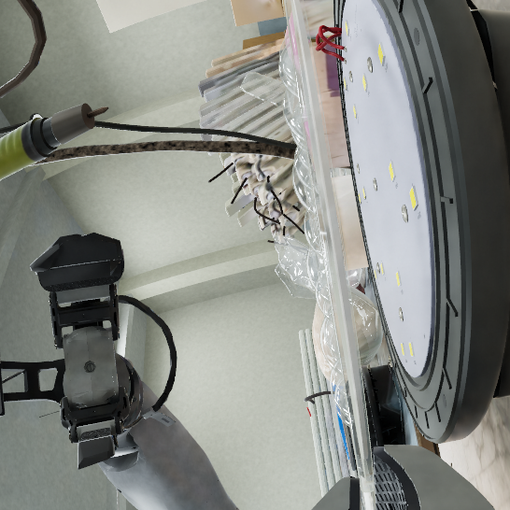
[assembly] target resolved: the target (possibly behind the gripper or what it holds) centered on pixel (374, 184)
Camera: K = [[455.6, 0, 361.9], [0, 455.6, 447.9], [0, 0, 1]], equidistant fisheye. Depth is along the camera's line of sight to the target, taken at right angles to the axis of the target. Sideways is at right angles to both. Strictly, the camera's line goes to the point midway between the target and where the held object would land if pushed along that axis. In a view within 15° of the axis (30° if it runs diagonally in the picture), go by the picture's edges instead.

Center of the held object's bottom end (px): (330, 228)
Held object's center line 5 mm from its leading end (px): (317, 230)
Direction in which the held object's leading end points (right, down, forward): [0.99, -0.16, 0.01]
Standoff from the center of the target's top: 19.5 mm
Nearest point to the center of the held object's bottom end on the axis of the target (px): (323, 192)
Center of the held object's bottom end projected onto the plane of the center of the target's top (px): (381, 220)
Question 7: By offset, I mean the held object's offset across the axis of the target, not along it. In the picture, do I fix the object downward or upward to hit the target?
Fix it upward in the picture.
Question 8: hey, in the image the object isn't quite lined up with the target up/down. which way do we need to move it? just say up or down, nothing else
up
